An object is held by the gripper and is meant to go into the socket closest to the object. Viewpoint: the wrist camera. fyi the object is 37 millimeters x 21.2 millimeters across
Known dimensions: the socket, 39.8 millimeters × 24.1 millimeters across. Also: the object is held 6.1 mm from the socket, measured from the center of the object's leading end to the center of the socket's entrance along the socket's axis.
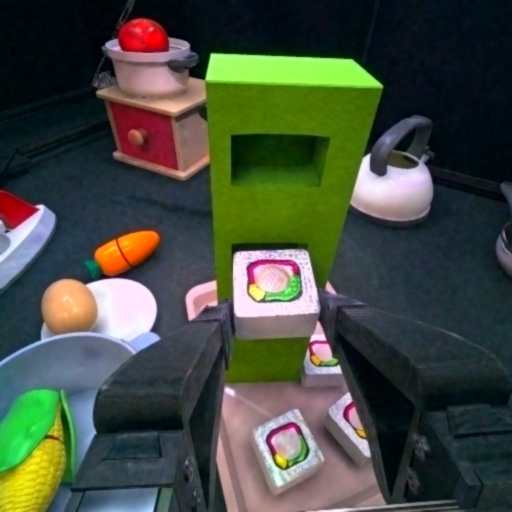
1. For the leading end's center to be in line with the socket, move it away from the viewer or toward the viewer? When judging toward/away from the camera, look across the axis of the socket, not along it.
Away
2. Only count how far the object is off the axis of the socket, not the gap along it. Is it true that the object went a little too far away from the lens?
No
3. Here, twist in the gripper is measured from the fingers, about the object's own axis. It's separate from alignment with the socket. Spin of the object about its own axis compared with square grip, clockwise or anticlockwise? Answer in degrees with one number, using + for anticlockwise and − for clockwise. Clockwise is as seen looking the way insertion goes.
-2.5
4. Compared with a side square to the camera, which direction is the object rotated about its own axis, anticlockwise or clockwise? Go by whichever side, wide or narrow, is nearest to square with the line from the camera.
Clockwise
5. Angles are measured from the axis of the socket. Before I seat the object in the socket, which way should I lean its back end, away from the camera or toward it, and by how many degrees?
Toward the camera, by 4.6 degrees.
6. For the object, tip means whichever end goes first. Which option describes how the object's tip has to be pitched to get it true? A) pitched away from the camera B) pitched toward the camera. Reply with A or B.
A
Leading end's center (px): (269, 263)
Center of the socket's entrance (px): (268, 259)
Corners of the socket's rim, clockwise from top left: (231, 242), (308, 242), (302, 274), (231, 275)
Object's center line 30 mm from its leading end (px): (275, 313)
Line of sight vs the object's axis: 49.2°
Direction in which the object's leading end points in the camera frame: [-0.06, -0.74, 0.67]
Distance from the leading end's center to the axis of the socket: 0.0033 m
